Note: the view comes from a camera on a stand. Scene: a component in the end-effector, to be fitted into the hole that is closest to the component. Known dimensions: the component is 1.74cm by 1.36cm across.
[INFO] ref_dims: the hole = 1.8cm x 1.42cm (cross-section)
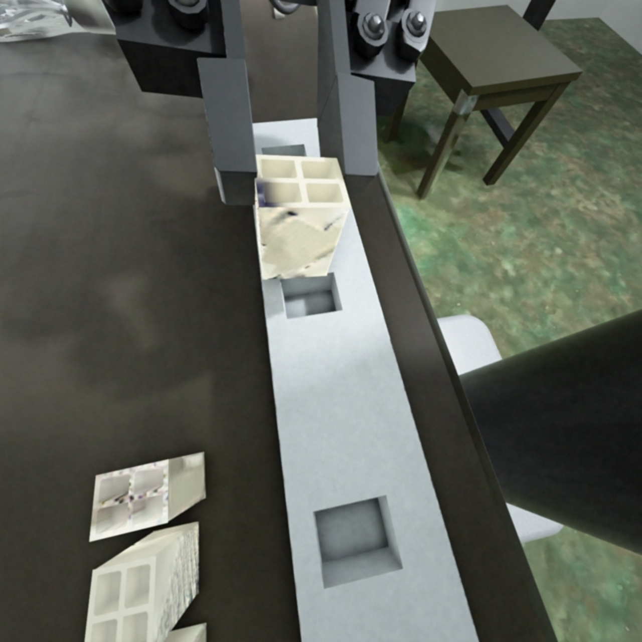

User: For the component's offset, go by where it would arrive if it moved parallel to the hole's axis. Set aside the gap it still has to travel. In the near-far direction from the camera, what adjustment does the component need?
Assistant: Move it nearer the camera.
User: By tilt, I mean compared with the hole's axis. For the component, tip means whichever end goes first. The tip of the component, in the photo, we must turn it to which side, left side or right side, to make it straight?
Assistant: right
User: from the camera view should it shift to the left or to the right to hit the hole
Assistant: to the right
